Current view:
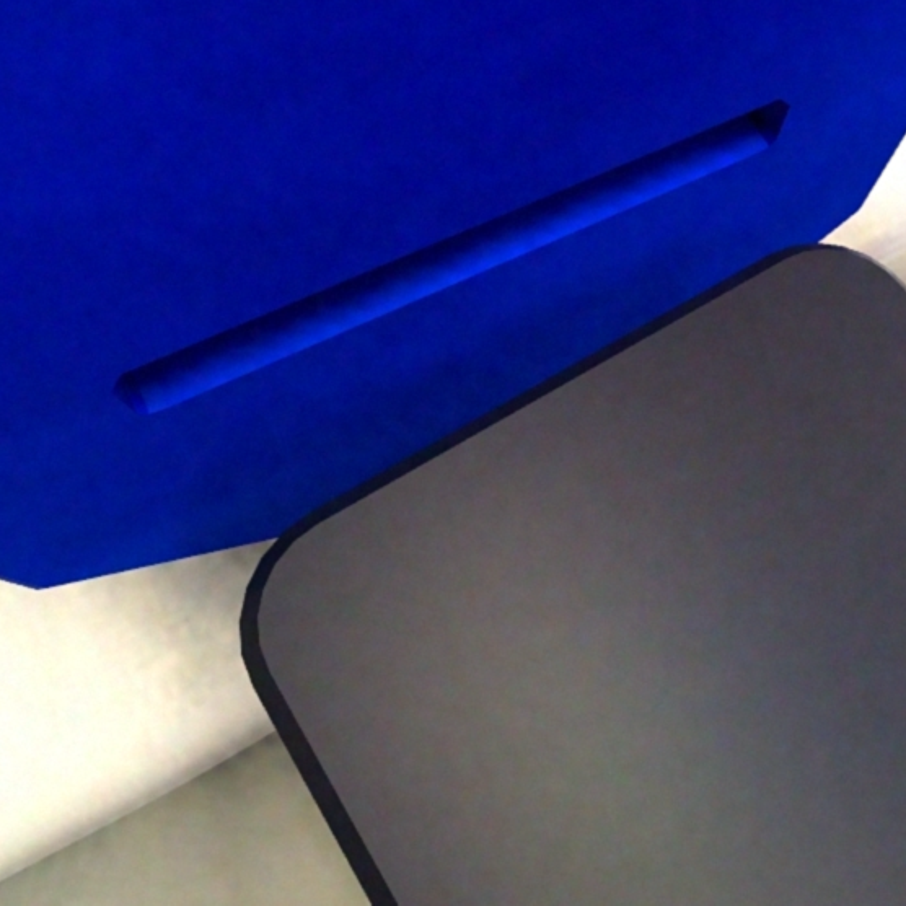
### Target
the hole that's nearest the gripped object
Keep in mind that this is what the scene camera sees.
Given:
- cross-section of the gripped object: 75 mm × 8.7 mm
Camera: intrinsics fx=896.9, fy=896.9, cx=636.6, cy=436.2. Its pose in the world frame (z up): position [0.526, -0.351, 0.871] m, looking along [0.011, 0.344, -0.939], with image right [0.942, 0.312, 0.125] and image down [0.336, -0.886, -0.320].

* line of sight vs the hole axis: 62.1 degrees
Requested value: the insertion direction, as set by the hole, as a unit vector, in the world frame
[-0.74, 0.67, 0.00]
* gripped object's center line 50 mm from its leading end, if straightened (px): (822, 851)
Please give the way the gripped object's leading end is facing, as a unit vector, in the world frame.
[-0.79, 0.61, -0.02]
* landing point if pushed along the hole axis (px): (484, 248)
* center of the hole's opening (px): (484, 247)
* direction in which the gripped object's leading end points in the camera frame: [-0.56, -0.80, 0.21]
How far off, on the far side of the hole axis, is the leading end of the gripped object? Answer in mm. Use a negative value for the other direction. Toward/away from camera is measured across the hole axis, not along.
0.2
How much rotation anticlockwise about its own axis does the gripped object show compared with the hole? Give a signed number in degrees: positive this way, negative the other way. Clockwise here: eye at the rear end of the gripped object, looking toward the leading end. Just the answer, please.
-2.2
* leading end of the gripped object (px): (559, 381)
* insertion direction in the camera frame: [-0.49, -0.85, 0.22]
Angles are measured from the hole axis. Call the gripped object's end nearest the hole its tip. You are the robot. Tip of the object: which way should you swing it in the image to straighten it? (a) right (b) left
a
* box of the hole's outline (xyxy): [109, 102, 785, 413]
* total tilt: 5.0 degrees
